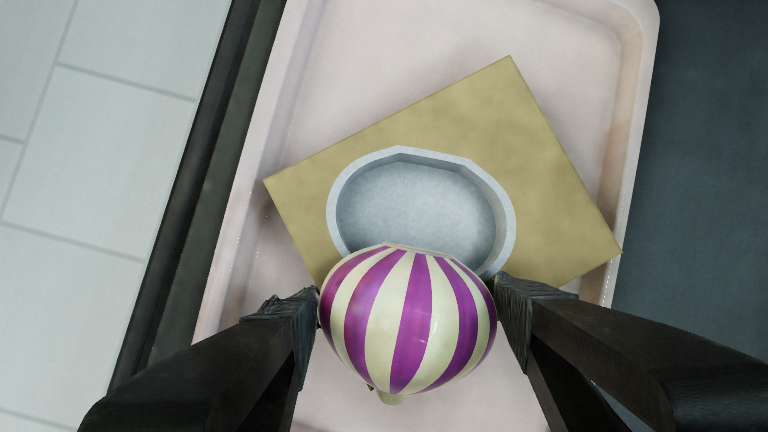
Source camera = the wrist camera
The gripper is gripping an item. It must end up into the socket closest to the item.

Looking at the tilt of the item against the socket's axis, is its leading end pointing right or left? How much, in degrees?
left, 0.2 degrees
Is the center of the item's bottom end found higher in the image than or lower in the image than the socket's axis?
lower
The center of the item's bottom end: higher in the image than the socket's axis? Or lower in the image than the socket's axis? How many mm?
lower, 30 mm
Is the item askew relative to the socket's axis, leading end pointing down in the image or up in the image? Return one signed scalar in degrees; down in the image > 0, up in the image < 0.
-5.3
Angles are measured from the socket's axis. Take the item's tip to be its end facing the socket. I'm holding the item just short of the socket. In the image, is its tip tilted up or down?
Up
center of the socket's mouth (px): (420, 222)
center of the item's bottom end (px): (405, 313)
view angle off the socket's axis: 7.3 degrees
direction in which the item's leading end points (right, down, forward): [-0.02, 0.00, 1.00]
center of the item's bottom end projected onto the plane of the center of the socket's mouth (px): (405, 313)
